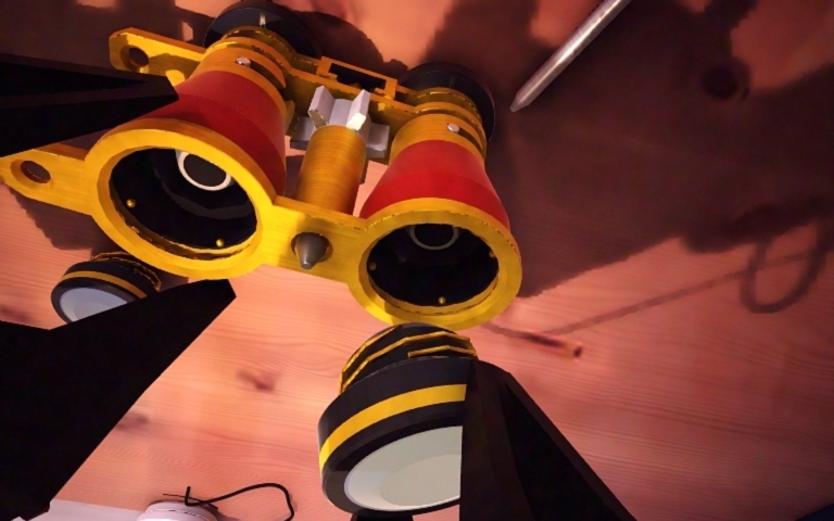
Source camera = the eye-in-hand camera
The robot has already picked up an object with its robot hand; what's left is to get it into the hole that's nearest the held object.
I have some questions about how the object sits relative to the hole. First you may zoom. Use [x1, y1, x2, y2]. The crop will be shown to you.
[130, 61, 590, 521]
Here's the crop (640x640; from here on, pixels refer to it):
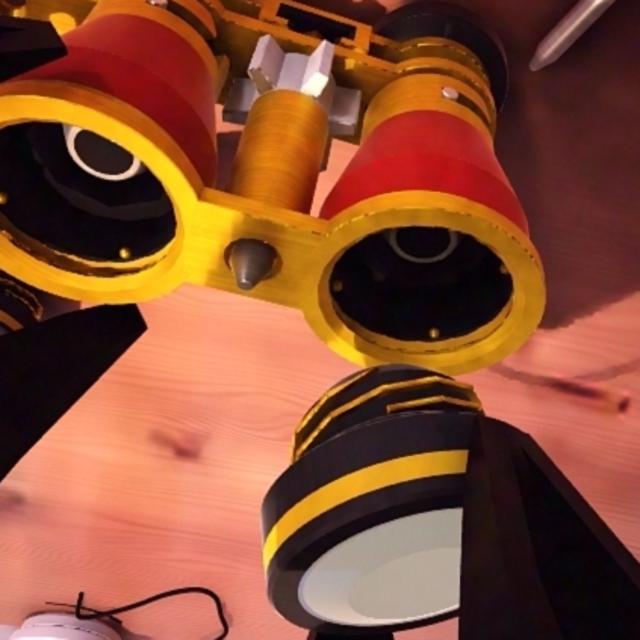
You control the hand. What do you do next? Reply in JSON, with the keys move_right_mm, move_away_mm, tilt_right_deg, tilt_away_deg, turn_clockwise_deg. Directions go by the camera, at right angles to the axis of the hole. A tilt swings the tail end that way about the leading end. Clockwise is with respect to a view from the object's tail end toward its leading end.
{"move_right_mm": 6.5, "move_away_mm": -6.4, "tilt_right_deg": -15, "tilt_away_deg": 0, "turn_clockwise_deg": 0}
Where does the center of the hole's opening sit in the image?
[420, 302]
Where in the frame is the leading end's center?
[381, 406]
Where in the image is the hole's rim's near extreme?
[427, 226]
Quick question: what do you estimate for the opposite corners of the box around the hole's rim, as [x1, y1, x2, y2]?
[320, 228, 522, 365]
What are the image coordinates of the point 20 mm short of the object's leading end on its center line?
[402, 494]
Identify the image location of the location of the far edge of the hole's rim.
[414, 365]
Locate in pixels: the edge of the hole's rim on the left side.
[319, 295]
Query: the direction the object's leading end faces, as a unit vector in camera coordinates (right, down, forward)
[-0.21, -0.69, 0.69]
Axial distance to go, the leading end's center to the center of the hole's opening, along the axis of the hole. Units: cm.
2.35 cm
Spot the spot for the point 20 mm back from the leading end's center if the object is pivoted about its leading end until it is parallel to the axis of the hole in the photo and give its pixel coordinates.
[373, 495]
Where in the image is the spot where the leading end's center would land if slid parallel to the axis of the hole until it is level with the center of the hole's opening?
[389, 320]
